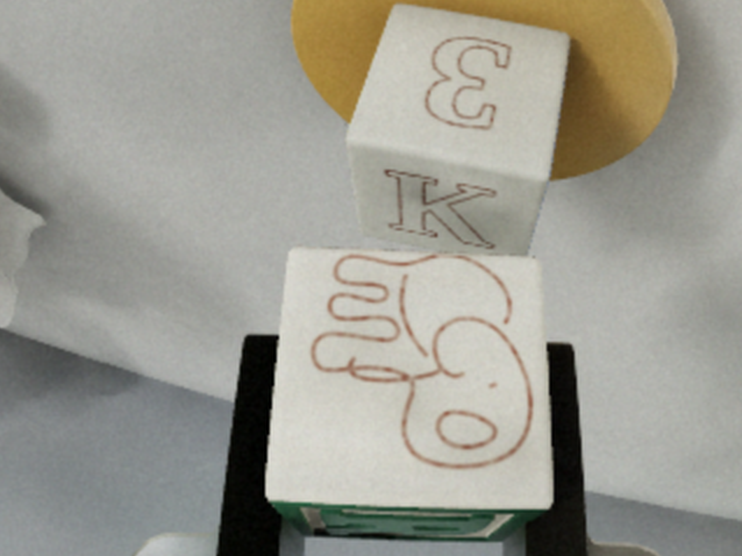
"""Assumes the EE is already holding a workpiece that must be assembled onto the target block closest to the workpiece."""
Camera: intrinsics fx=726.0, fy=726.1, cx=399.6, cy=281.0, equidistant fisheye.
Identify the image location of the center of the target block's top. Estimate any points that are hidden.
x=442, y=211
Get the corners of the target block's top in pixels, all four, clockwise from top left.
x=342, y=138, x=550, y=179, x=523, y=271, x=357, y=237
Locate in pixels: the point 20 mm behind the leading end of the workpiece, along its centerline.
x=406, y=446
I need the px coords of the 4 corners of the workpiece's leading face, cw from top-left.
x=287, y=241, x=543, y=252, x=501, y=347, x=307, y=340
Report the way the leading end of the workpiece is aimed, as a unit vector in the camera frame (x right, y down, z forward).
[0.03, -0.89, 0.46]
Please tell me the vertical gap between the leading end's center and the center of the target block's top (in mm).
21
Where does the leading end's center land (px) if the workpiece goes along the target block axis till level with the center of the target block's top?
x=442, y=177
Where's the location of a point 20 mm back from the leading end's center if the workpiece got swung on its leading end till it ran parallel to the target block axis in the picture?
x=373, y=443
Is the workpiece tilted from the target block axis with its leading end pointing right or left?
left
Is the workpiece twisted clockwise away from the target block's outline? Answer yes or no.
Yes
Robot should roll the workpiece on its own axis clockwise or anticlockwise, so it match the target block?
anticlockwise
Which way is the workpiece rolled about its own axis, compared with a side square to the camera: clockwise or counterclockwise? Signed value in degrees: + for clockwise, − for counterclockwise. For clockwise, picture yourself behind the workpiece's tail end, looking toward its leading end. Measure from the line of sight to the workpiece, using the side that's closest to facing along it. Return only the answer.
2
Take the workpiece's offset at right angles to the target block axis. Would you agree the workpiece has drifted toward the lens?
Yes
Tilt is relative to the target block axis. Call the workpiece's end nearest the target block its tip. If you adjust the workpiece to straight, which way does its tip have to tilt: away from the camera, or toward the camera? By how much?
Toward the camera, 4 degrees
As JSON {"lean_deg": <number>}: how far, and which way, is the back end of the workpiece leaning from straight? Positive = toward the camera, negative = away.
{"lean_deg": 4}
